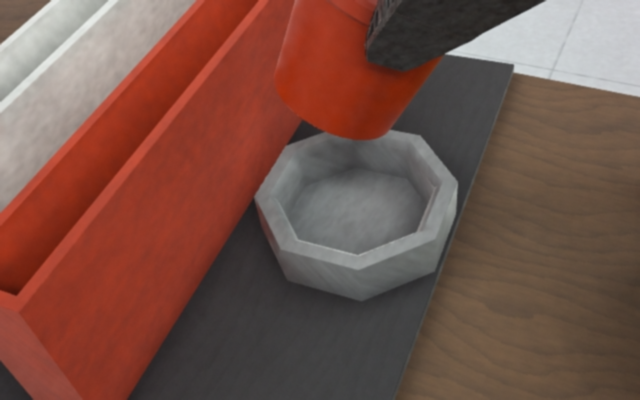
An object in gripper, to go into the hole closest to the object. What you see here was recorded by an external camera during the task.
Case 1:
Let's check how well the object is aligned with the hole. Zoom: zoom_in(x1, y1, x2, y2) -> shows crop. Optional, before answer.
zoom_in(160, 0, 520, 360)
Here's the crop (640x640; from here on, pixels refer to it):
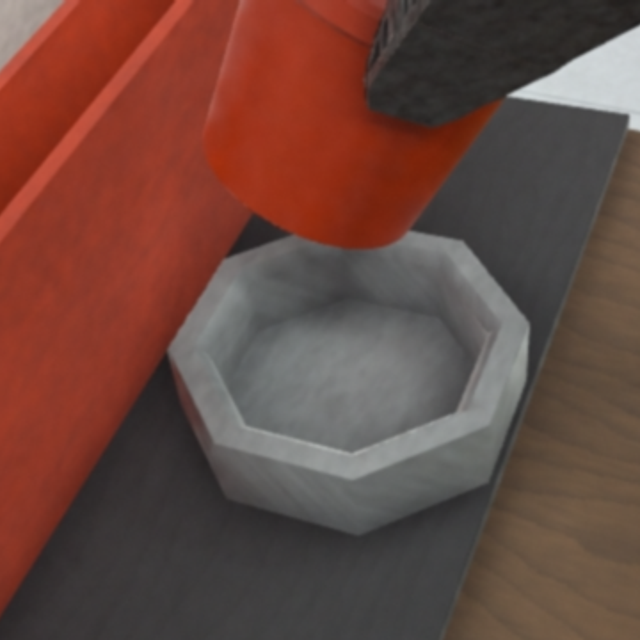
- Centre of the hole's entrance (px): (345, 335)
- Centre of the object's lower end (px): (308, 175)
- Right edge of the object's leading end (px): (411, 208)
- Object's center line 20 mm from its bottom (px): (367, 55)
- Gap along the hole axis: 34 mm
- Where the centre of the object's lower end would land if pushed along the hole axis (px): (327, 340)
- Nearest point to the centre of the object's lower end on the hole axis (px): (329, 170)
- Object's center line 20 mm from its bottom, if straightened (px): (295, 54)
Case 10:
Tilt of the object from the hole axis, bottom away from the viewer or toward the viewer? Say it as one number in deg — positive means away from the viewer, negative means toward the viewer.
-5
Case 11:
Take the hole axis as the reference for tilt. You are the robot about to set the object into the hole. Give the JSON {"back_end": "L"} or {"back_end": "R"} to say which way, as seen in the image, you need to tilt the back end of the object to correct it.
{"back_end": "L"}
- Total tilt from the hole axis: 28°
